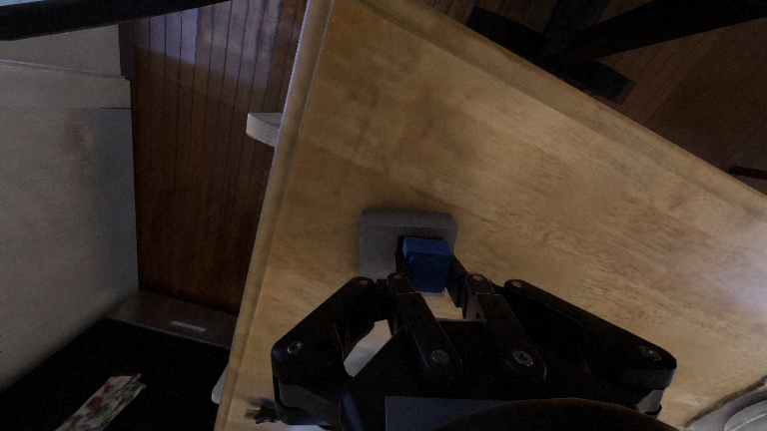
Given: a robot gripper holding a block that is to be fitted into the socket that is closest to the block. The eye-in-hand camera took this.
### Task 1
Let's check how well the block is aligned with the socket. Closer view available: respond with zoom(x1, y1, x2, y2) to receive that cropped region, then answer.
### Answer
zoom(390, 200, 490, 300)
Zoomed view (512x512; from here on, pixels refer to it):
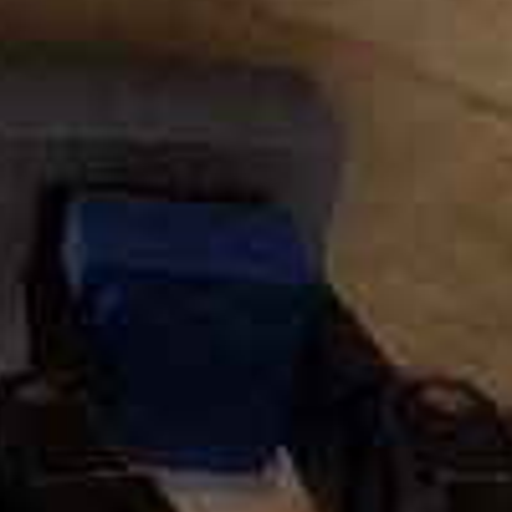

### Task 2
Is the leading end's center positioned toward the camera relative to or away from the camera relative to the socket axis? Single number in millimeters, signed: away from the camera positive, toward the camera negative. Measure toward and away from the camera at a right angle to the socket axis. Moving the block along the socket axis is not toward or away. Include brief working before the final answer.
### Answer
Leading end at [161, 290], socket at [141, 282]
Gap along the axis ≈ 5.9 mm
Pushed straight in, it lands at [156, 268]
Its miss has a component of 11.7 px toward the camera
Scale that way ≈ 5.33 px/mm
Offset = 11.7 / 5.33 = 2.2 mm
Answer: -2.2

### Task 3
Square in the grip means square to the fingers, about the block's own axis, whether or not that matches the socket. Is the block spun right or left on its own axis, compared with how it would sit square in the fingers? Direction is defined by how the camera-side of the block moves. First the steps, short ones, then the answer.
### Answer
Across its leading end, its midline runs from [56, 280] to [266, 301]
Square in the fingers, that would run from [55, 289] to [267, 292]
So it's rolled about 6° right
Answer: Right
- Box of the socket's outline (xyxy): [26, 185, 265, 372]
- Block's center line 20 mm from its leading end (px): [183, 375]
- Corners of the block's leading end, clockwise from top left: [72, 188], [289, 210], [243, 385], [41, 365]
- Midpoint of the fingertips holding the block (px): [163, 326]
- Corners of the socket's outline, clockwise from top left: [41, 185], [265, 195], [233, 372], [26, 363]
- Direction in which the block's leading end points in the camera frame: [0.01, -0.41, 0.91]
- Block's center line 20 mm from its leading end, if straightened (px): [181, 378]
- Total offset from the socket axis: 3.5 mm
